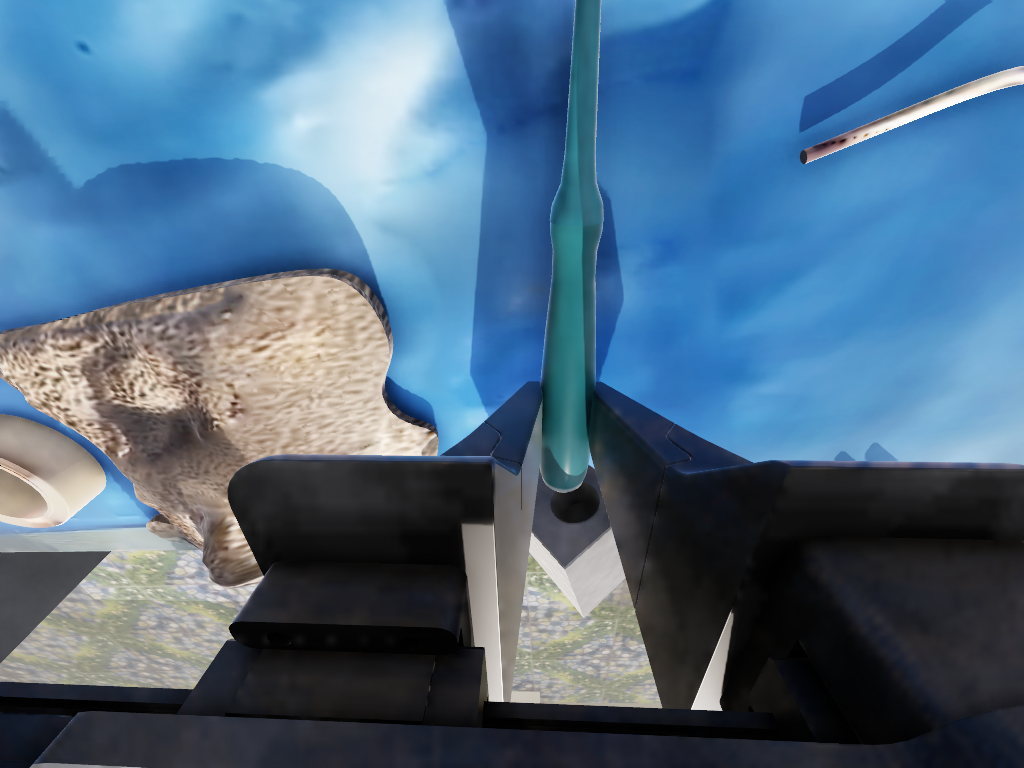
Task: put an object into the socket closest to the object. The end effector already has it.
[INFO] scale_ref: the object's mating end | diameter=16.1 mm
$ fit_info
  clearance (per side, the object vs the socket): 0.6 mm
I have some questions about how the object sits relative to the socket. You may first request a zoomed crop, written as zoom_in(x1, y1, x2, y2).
zoom_in(440, 310, 690, 560)
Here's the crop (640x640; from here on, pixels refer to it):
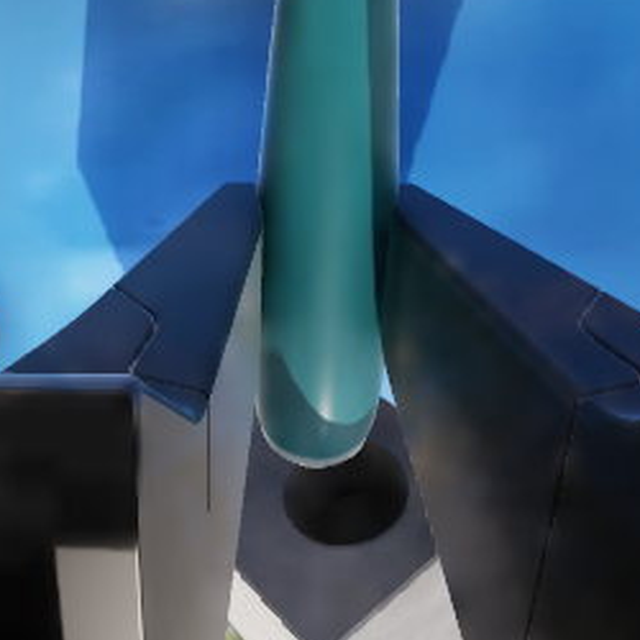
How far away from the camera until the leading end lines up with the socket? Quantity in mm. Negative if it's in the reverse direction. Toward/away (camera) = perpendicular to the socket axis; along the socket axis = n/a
0.1
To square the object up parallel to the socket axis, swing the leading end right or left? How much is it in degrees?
Right, 14 degrees
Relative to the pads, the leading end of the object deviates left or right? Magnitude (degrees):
Right, 1 degree
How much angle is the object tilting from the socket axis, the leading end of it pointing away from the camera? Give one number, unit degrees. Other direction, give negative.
3
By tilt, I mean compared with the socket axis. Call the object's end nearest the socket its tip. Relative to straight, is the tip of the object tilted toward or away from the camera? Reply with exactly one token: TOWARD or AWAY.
AWAY
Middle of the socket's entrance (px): [344, 490]
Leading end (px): [313, 434]
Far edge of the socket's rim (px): [329, 442]
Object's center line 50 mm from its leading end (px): [331, 100]
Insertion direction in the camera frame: [0.29, 0.80, 0.53]
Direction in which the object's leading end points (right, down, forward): [0.04, 0.82, 0.57]
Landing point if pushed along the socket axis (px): [332, 494]
